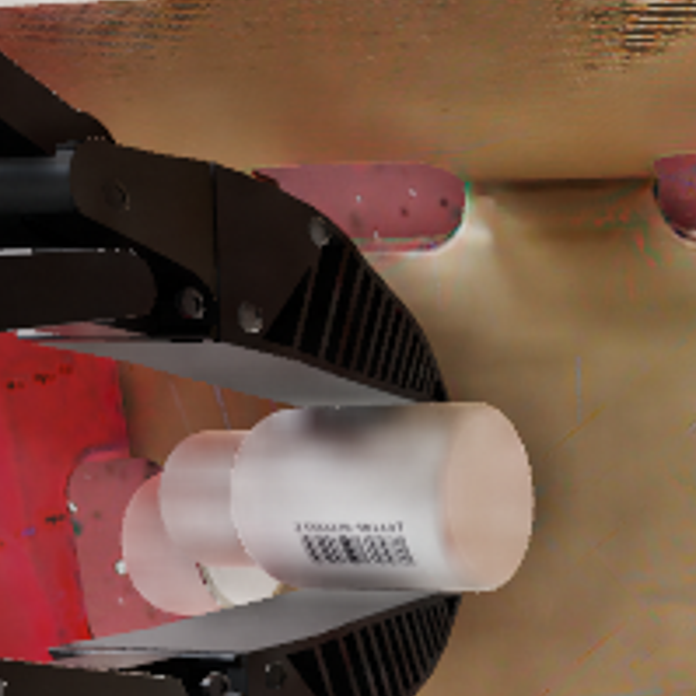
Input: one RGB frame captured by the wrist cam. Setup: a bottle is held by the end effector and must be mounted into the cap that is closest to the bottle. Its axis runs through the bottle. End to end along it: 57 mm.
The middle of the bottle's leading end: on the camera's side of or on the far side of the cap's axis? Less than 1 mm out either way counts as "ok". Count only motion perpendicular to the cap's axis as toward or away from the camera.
Camera's side
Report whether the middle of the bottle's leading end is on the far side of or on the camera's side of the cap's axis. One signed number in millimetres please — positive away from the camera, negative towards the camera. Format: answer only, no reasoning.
-12.3
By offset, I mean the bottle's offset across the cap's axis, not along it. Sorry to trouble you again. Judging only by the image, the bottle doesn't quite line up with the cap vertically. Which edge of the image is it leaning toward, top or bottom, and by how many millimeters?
Top, 8.3 mm
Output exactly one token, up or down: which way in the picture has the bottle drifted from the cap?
up
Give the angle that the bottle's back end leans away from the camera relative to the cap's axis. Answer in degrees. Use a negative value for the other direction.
-8
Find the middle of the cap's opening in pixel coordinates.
(247, 541)
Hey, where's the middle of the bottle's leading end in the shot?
(219, 500)
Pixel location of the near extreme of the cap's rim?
(202, 543)
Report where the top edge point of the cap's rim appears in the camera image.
(244, 476)
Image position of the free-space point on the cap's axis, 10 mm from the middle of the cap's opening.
(294, 541)
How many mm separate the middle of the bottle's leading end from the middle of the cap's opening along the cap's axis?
3.1 mm
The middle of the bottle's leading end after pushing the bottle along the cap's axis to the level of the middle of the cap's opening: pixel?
(203, 500)
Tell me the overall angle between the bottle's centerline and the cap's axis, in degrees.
8°
